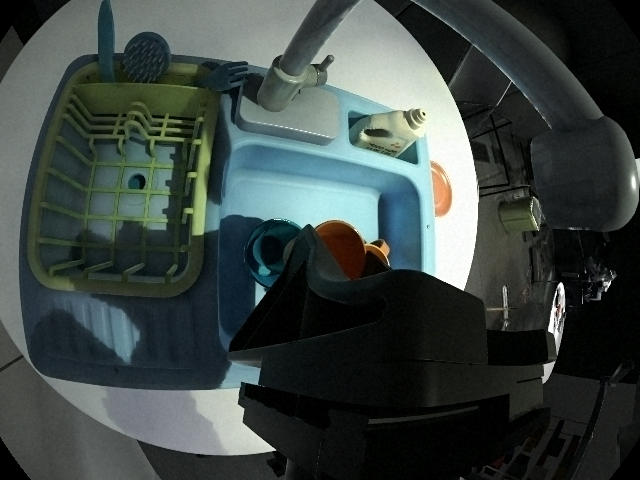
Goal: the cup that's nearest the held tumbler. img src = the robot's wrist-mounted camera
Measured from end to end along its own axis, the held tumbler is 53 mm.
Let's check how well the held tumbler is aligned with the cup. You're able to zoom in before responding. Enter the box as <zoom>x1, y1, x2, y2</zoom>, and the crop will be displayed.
<zoom>230, 210, 370, 350</zoom>
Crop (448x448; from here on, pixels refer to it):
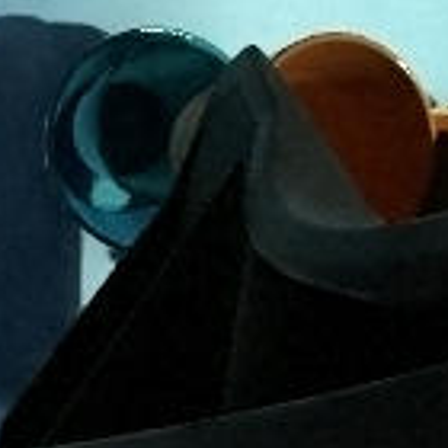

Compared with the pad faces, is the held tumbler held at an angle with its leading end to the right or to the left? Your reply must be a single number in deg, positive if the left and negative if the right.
2

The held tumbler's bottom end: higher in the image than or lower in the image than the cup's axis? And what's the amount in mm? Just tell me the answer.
lower, 7 mm

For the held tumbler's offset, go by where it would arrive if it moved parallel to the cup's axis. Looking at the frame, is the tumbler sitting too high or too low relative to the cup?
Too low

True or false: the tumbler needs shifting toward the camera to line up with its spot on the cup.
True

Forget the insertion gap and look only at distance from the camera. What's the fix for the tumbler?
Move it toward the camera.
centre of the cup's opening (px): (178, 122)
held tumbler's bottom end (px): (229, 150)
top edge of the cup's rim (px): (174, 42)
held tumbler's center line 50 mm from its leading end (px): (338, 146)
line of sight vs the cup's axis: 19°
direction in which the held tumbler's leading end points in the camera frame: [-0.45, 0.07, 0.89]
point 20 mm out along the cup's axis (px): (208, 119)
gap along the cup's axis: 7 mm
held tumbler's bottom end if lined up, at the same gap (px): (188, 121)
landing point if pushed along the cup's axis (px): (218, 151)
